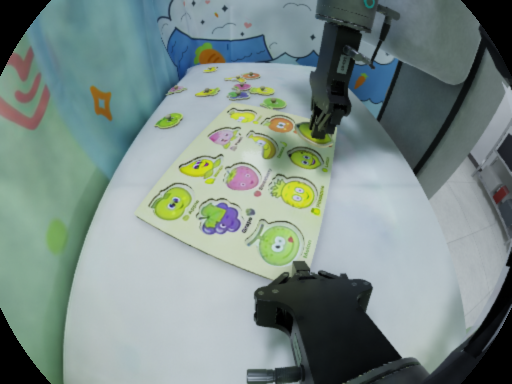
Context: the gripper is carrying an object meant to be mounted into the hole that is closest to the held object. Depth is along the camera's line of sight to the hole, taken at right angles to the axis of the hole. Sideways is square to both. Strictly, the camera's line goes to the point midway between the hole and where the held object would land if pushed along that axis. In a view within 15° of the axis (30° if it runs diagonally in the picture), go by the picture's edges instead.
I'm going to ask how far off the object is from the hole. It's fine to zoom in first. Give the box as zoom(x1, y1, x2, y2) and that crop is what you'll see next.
zoom(250, 90, 350, 190)
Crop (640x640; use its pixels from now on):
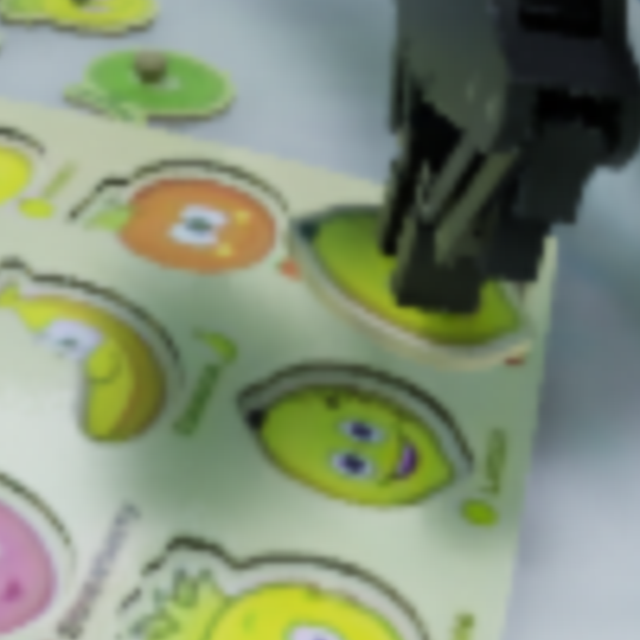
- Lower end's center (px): [408, 288]
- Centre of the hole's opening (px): [357, 429]
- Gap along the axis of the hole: 42.1 mm
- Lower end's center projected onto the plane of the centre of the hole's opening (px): [370, 430]

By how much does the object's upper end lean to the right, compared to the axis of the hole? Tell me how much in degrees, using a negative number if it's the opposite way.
10

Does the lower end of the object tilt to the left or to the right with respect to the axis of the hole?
Left
